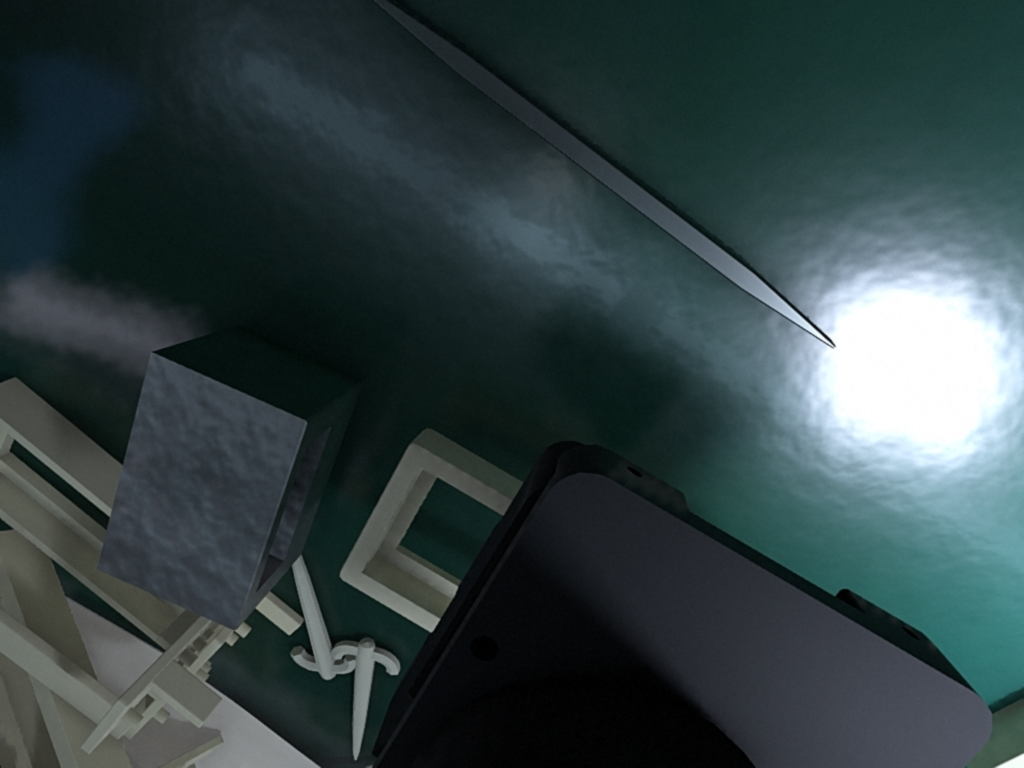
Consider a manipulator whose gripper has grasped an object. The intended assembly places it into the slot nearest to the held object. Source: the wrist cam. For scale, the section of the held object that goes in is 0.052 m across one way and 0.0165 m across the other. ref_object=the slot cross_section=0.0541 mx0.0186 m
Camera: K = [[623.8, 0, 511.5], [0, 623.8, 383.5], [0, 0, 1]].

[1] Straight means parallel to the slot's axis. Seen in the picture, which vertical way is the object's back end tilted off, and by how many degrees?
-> Down, 6°
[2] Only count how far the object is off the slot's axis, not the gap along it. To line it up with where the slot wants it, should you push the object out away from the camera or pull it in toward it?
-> Push out
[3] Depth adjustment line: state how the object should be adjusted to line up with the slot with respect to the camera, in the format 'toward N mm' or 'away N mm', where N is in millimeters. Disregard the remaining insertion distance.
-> away 5 mm
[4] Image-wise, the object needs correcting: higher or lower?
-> Lower
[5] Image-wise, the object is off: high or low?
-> High
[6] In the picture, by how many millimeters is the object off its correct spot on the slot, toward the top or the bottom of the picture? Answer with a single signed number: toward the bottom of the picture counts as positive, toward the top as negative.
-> -13 mm
